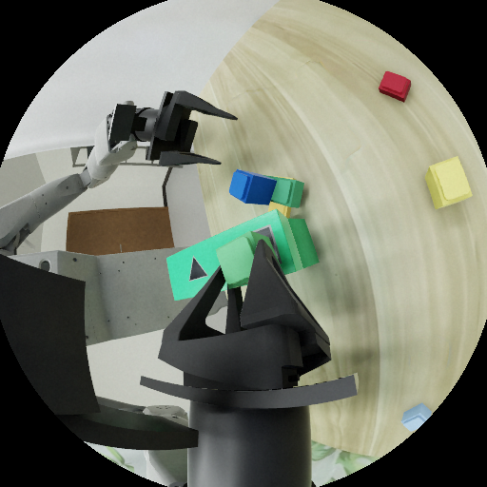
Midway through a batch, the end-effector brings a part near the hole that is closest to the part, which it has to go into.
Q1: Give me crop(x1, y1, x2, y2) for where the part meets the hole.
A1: crop(220, 200, 340, 320)
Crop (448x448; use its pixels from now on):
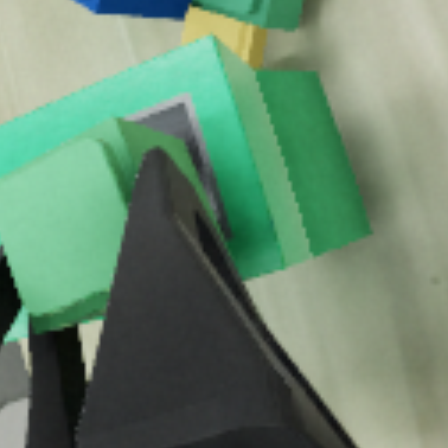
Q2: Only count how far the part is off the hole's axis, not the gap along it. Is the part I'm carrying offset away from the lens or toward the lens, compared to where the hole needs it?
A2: It's offset toward the lens.
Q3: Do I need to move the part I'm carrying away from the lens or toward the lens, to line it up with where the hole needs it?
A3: I need to move it away from the lens.
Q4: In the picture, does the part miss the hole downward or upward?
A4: It misses downward in the picture.
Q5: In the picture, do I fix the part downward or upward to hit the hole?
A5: Fix it upward in the picture.
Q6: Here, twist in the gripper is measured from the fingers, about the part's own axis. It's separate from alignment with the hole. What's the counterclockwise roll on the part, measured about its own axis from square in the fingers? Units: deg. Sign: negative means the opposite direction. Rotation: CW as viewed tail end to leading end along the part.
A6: 0
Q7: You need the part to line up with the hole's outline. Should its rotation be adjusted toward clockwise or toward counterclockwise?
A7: It should be adjusted toward clockwise.
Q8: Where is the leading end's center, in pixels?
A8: [150, 227]
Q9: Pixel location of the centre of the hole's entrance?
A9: [142, 187]
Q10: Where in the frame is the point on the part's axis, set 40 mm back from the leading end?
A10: [68, 228]
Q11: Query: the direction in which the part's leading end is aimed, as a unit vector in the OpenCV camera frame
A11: [0.46, 0.08, 0.88]
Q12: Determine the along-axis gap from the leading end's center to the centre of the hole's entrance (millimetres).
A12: 1.5 mm
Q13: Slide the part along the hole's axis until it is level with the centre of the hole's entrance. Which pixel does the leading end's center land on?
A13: [153, 227]
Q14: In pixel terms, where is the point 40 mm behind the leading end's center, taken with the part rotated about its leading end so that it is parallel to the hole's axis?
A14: [67, 230]
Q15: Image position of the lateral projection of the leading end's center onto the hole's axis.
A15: [140, 187]
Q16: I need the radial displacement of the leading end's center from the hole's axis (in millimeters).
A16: 10.0 mm
